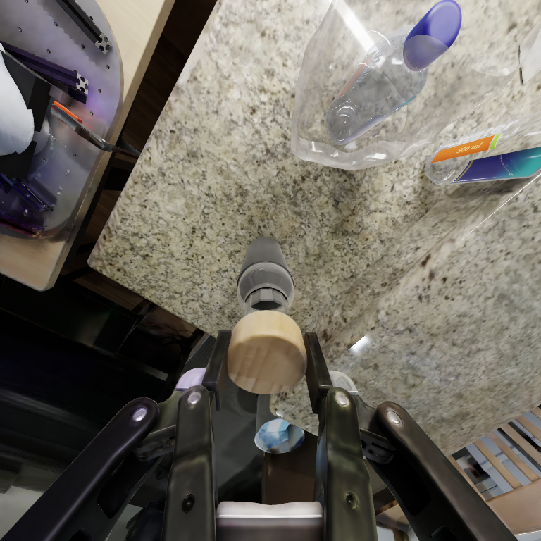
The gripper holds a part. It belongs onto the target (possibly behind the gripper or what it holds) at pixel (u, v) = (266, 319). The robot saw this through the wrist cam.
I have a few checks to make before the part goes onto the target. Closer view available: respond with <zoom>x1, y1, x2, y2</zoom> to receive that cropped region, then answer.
<zoom>170, 230, 340, 400</zoom>
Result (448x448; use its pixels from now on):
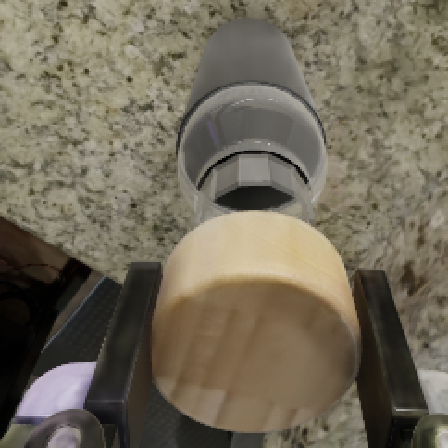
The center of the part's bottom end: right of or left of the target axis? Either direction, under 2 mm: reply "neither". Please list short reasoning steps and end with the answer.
Leading end at (254, 287), target at (255, 233)
Gap along the axis ≈ 38.5 mm
Pushed straight on, it lands at (252, 208)
Its miss has a component of 2.3 px left
Scale that way ≈ 2.88 px/mm
Offset = 2.3 / 2.88 = 0.8 mm
Final answer: neither
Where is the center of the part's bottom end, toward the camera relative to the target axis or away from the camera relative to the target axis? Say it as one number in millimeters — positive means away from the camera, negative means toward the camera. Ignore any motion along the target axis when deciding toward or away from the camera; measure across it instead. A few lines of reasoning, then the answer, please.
Leading end at (254, 287), target at (255, 233)
Gap along the axis ≈ 38.5 mm
Pushed straight on, it lands at (252, 208)
Its miss has a component of 25.6 px toward the camera
Scale that way ≈ 2.46 px/mm
Offset = 25.6 / 2.46 = 10.4 mm
Final answer: -10.4
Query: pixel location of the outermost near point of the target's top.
(253, 179)
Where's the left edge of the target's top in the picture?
(193, 236)
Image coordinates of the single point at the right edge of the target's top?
(316, 231)
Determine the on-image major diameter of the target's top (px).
121
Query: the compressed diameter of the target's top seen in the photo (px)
102
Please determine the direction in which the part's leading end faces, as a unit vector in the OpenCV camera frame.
[-0.02, -0.37, 0.93]
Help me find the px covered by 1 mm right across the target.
2.8
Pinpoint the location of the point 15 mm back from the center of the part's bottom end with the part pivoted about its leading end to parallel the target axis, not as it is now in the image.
(256, 331)
